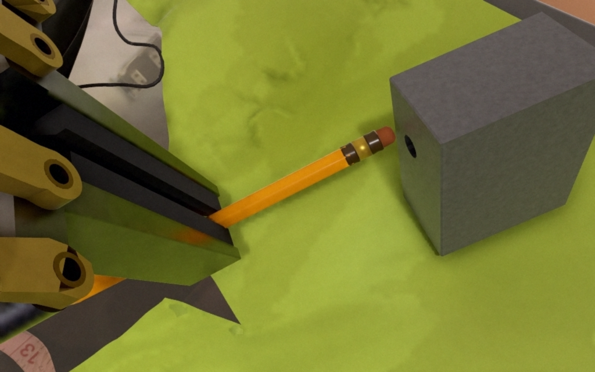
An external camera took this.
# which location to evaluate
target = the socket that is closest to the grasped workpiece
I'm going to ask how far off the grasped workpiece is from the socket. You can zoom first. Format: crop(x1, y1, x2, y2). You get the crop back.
crop(290, 90, 430, 230)
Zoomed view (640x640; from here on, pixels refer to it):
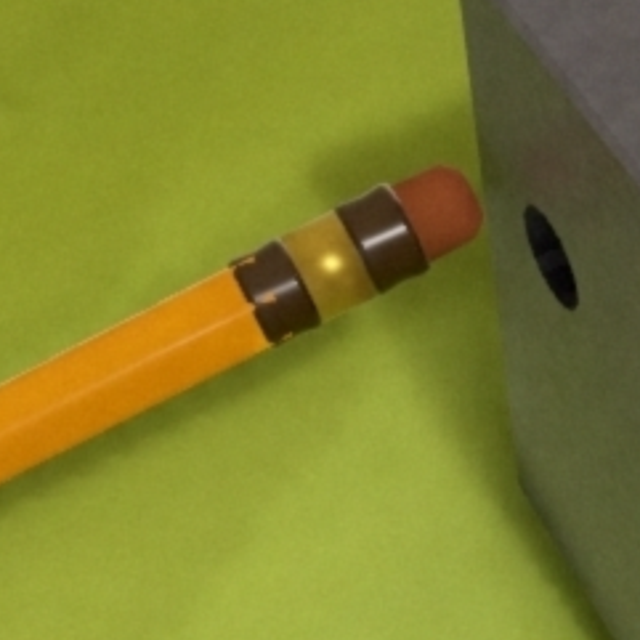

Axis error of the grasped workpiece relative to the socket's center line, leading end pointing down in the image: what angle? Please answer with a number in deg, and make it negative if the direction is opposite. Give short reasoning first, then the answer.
Leading end at (472, 193)
30 mm back along its center line: (104, 380)
If it were straight, that would be at (92, 356)
The difference has a component of 26.3 px down in the image
At about 13.6 px/mm, that's 26.3 / 13.6 = 1.9 mm
Its back end leans asin(1.9 / 30) = 4° that way, so its leading end points up in the image
Final answer: -4

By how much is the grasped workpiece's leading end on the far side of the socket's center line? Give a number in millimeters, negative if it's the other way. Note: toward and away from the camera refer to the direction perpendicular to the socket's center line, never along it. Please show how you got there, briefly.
Leading end at (472, 193), socket at (550, 258)
Gap along the axis ≈ 3.0 mm
Pushed straight in, it lands at (511, 176)
Its miss has a component of 4.1 px away from the camera
Scale that way ≈ 3.68 px/mm
Offset = 4.1 / 3.68 = 1.1 mm
Final answer: 1.1

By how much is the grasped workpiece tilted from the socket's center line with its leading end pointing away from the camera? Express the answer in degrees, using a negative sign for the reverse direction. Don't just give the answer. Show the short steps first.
If it were straight, the grasped workpiece would be seen about 76° from end-on
It's seen about 82° from end-on
Its back end leans 82 - 76 = 6° away from the camera, so its leading end points towards the camera
Final answer: -6
